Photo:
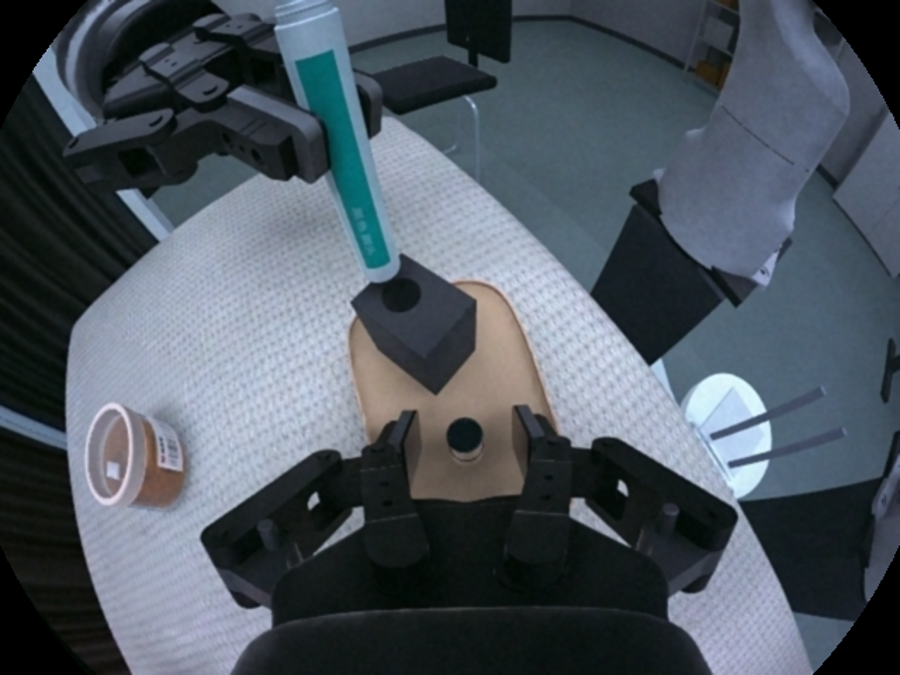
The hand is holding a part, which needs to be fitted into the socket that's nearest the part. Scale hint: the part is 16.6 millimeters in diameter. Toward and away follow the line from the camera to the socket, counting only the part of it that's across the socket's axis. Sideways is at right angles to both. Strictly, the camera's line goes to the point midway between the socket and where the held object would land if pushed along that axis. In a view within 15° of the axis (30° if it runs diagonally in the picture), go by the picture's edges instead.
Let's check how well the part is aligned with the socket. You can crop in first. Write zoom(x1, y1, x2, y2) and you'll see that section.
zoom(280, 90, 510, 320)
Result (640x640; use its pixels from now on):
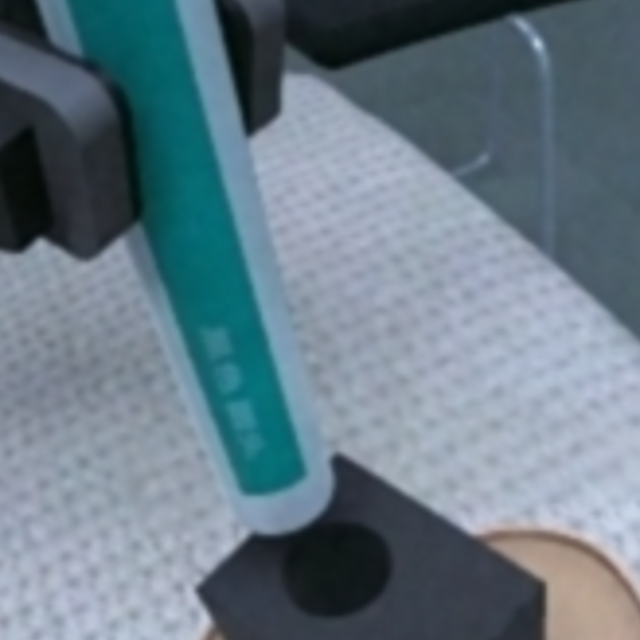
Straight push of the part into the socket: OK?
No. Move the part 4.2 mm right and 8.5 mm closer to the camera. Then slide it straight in.
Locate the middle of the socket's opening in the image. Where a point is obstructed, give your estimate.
x=336, y=568
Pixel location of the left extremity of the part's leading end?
x=229, y=509
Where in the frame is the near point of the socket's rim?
x=353, y=613
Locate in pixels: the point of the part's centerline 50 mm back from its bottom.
x=195, y=230
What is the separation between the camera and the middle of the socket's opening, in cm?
15.1 cm
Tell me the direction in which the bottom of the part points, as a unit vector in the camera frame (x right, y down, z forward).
[0.04, 0.44, 0.90]
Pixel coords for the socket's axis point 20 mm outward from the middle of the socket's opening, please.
x=311, y=492
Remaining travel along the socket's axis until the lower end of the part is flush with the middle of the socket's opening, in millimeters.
12.3 mm
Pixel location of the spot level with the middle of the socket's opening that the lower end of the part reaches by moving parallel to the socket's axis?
x=297, y=537
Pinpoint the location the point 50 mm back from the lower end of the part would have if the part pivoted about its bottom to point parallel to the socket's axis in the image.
x=188, y=232
